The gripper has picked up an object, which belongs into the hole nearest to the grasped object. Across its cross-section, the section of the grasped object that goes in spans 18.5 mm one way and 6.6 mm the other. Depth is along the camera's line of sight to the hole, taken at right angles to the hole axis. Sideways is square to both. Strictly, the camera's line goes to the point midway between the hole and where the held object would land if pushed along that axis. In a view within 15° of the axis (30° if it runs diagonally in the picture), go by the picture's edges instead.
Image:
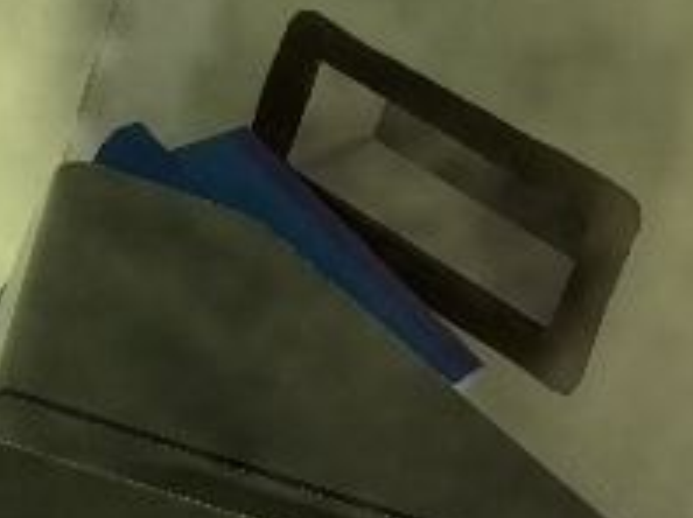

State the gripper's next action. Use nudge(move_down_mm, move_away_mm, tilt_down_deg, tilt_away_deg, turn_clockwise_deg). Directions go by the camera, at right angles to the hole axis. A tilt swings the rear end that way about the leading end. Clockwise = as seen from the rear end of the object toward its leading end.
nudge(-2.9, -2.3, -3, 0, -15)
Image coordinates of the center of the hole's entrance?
(427, 192)
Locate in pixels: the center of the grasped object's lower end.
(331, 283)
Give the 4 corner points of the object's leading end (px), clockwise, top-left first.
(244, 123), (485, 365), (420, 449), (188, 207)
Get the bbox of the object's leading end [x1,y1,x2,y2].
[188, 123, 485, 449]
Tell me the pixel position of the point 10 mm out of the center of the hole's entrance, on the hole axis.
(331, 225)
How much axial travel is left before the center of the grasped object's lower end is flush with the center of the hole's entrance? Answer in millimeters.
9 mm
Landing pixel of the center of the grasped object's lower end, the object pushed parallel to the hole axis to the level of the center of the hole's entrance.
(412, 252)
